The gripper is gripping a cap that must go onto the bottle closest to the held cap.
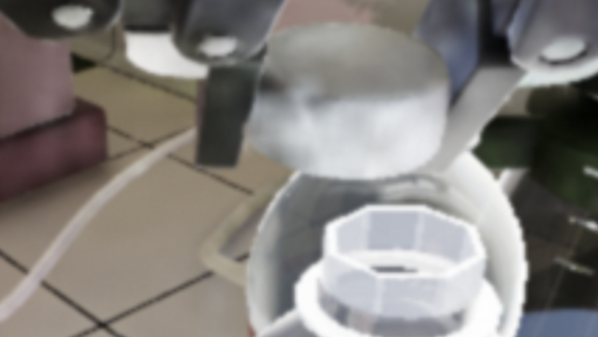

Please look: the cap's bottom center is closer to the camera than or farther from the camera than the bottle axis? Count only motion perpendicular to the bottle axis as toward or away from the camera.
farther

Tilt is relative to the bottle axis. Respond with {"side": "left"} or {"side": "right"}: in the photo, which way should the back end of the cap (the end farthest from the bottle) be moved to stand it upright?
{"side": "left"}

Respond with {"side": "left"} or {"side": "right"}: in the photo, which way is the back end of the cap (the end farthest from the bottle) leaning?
{"side": "right"}

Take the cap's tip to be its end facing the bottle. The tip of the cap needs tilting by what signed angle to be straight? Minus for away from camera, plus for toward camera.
+4°
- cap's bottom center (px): (337, 129)
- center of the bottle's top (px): (403, 239)
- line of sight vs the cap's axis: 63°
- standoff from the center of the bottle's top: 15 mm
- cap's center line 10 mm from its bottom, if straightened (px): (343, 65)
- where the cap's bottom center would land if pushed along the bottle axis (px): (329, 217)
